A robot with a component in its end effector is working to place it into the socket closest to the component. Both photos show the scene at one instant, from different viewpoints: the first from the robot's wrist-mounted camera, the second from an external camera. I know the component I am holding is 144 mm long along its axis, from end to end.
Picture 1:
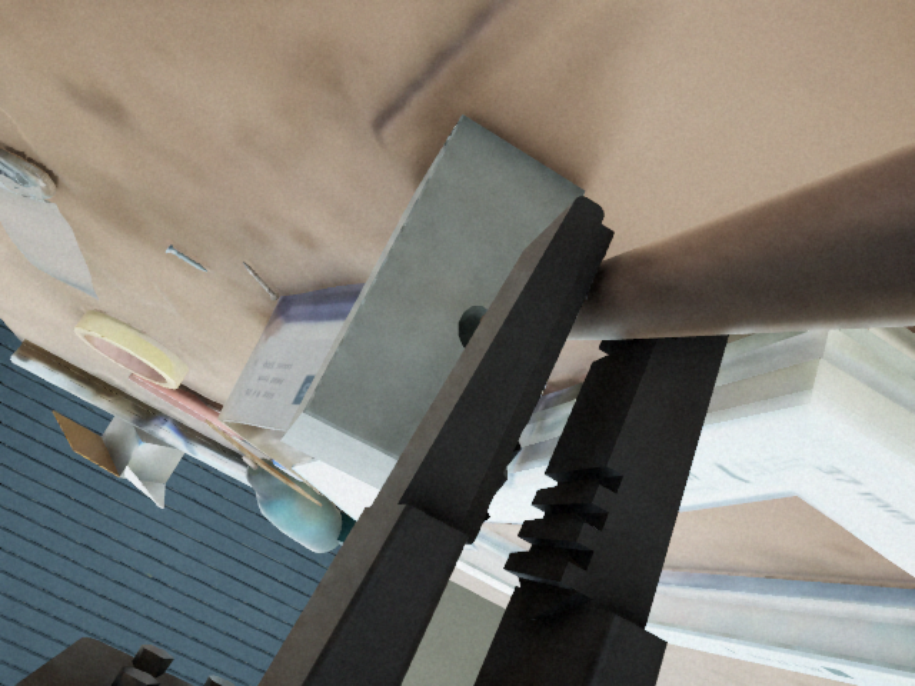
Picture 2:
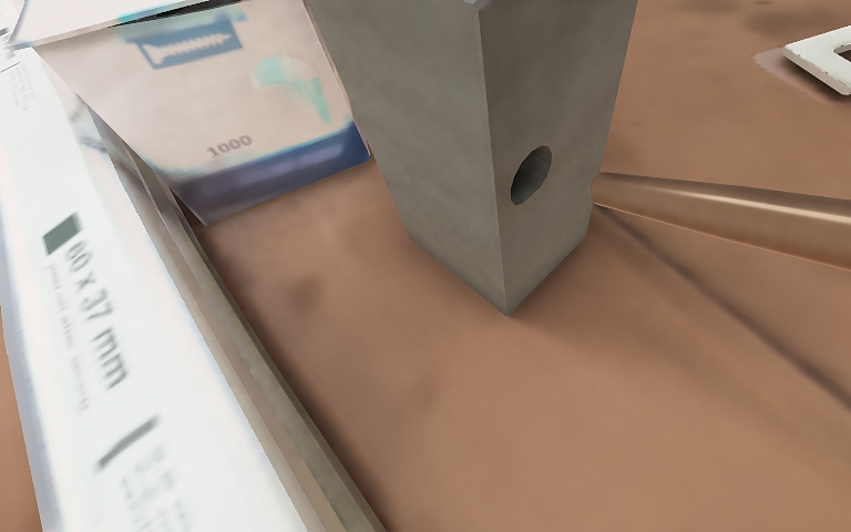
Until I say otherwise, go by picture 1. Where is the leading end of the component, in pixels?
(490, 324)
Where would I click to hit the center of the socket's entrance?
(482, 331)
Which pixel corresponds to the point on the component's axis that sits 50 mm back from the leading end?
(556, 310)
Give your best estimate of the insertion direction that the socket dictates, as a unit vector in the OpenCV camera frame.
[-0.33, 0.26, 0.91]
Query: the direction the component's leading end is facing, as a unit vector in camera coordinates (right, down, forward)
[-0.15, 0.02, 0.99]
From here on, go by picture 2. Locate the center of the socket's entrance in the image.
(531, 175)
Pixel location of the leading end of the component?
(593, 186)
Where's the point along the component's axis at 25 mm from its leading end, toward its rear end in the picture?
(765, 219)
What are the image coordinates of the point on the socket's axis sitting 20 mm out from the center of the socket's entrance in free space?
(622, 224)
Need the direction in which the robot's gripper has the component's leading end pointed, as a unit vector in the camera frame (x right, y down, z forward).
[-0.60, -0.32, 0.73]
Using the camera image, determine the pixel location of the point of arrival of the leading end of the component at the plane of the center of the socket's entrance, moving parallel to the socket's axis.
(537, 159)
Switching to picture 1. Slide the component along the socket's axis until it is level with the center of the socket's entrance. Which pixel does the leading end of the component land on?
(471, 339)
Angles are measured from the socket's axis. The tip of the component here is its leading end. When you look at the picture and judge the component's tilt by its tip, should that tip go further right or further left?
The tip should go further left.
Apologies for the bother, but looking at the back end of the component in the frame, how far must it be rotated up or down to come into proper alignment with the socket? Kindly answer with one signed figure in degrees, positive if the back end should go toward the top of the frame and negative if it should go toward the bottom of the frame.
+15°
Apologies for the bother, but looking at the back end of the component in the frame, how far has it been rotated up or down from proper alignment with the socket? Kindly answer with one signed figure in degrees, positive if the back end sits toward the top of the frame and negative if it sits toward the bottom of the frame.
-15°
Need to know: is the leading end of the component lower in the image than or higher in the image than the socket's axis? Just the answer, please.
Lower
